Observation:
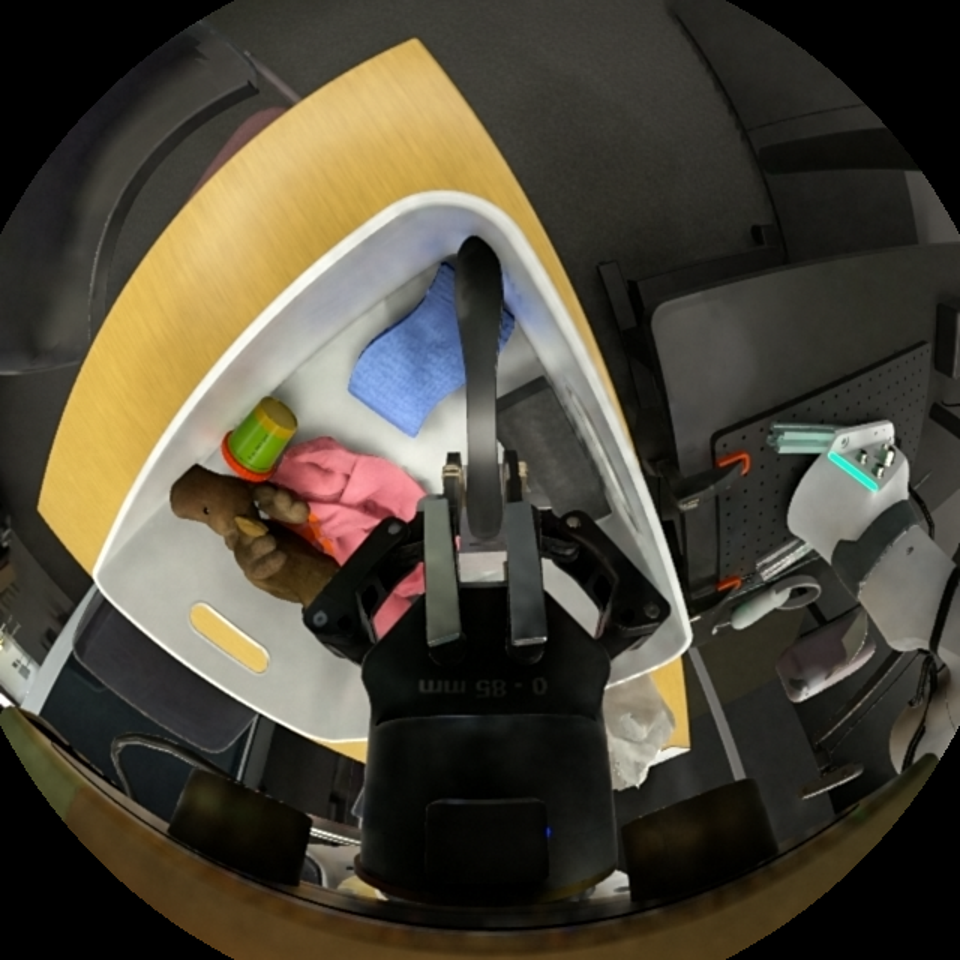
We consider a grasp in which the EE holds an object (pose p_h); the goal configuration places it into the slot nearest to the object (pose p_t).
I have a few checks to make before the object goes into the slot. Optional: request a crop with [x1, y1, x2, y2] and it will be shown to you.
[410, 430, 560, 580]
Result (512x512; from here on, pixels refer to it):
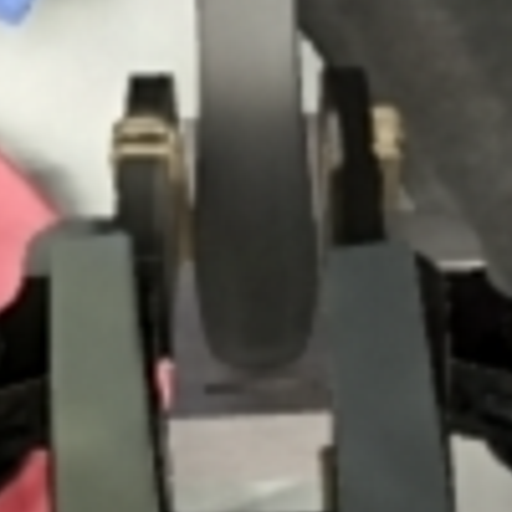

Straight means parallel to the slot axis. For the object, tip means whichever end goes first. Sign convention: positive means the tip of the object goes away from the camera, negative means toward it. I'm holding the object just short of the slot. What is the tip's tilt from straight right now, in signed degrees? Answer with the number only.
6

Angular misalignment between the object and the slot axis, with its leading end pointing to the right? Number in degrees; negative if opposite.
-1

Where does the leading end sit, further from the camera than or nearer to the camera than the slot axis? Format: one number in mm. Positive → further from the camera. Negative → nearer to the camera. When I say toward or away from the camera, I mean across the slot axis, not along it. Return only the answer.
3

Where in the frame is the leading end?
(258,365)

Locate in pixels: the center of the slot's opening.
(261,386)

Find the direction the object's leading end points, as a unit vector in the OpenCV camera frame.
[0.03, 0.78, 0.63]

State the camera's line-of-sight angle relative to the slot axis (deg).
48°

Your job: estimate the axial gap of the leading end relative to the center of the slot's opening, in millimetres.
2 mm

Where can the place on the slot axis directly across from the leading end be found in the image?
(261,377)

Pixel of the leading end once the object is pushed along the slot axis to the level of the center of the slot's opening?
(259,374)

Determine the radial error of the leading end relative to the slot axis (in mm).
3 mm
